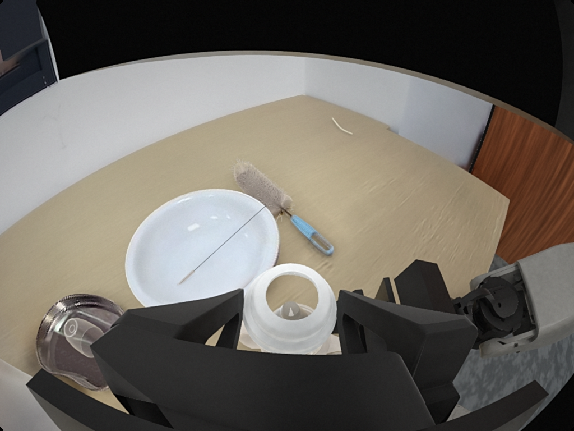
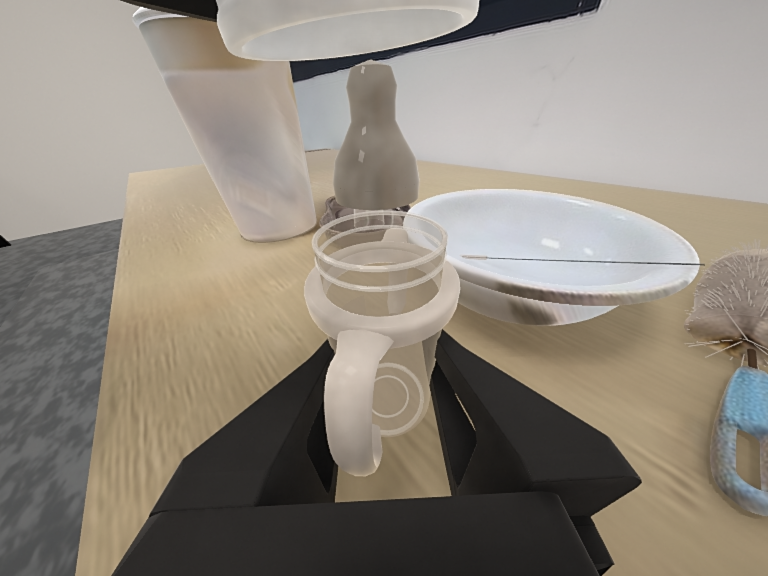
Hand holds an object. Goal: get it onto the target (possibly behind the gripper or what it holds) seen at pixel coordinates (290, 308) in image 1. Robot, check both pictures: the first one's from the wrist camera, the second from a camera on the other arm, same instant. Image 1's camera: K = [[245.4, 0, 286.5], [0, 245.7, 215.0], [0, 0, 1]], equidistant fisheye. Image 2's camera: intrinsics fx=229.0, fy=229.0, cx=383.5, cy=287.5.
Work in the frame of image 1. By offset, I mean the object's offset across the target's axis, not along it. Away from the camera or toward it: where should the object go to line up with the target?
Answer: Away from it
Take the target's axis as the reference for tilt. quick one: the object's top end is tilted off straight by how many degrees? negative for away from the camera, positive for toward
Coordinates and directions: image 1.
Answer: +4.5°
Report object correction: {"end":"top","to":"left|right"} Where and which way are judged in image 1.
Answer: {"end":"top","to":"left"}
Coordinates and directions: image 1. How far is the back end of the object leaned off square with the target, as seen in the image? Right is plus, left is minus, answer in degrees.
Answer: 4.1°
